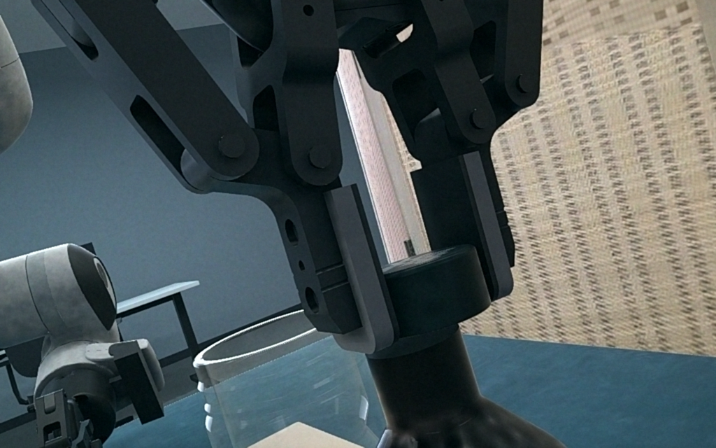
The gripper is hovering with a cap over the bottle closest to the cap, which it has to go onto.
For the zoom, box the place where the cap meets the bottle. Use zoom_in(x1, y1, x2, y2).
zoom_in(310, 188, 570, 448)
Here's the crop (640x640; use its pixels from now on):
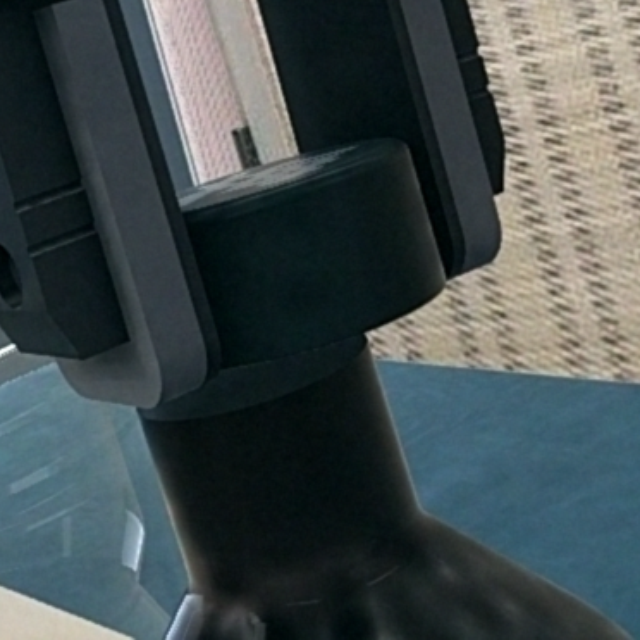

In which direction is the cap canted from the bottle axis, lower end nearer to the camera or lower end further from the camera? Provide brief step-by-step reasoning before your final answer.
If it were straight, the cap would be seen about 77° from end-on
It's seen about 79° from end-on
Its rear end leans 79 - 77 = 2° further from the camera, so its lower end points nearer to the camera
=> nearer

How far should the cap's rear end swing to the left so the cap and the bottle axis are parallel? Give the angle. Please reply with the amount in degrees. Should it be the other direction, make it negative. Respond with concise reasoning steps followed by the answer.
Lower end at [301, 322]
10 mm back along its center line: [272, 225]
If it were straight, that would be at [271, 226]
The difference has a component of 1.9 px to the right
At about 10.07 px/mm, that's 1.9 / 10.07 = 0.2 mm
Its rear end leans asin(0.2 / 10) = 1° that way, so its lower end points to the left
=> 1
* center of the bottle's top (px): [250, 372]
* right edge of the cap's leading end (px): [445, 280]
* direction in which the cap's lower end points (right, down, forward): [0.29, 0.96, 0.01]
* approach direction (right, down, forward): [0.31, 0.95, 0.05]
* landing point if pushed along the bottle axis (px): [310, 351]
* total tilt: 2°
